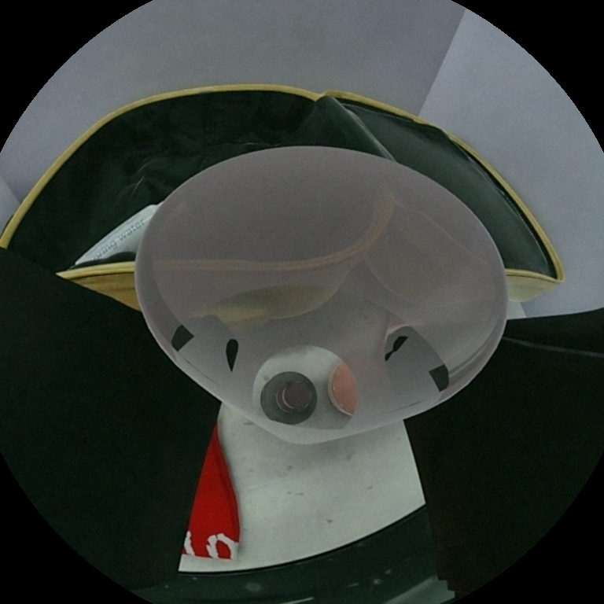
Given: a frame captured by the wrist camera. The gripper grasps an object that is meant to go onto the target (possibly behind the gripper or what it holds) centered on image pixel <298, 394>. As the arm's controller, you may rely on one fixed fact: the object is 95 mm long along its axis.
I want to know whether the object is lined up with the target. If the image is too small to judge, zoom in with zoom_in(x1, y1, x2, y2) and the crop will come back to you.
zoom_in(220, 310, 380, 470)
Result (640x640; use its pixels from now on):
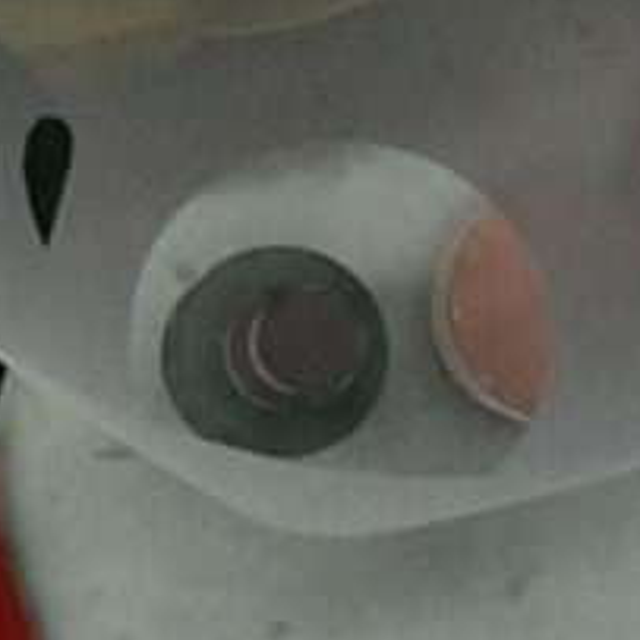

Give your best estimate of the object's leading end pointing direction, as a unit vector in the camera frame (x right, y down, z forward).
[-0.02, 0.58, 0.81]

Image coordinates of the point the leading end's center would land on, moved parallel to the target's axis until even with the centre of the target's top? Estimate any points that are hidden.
(313, 340)

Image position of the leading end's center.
(341, 328)

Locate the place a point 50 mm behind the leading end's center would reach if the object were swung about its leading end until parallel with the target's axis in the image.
(462, 277)

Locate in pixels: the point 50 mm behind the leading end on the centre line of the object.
(368, 159)

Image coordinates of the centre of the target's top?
(312, 339)

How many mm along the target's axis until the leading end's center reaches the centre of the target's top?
Can't tell exactly from nearly end-on: about 16 to 31 mm. A look from the side would settle it.

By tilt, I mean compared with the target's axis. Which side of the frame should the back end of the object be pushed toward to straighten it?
Right

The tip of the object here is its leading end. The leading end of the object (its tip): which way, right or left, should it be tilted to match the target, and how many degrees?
Left, 6.9°

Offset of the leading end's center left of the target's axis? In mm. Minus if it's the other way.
0

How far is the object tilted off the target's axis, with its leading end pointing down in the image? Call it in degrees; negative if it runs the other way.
9.6

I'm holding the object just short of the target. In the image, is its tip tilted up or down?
Down
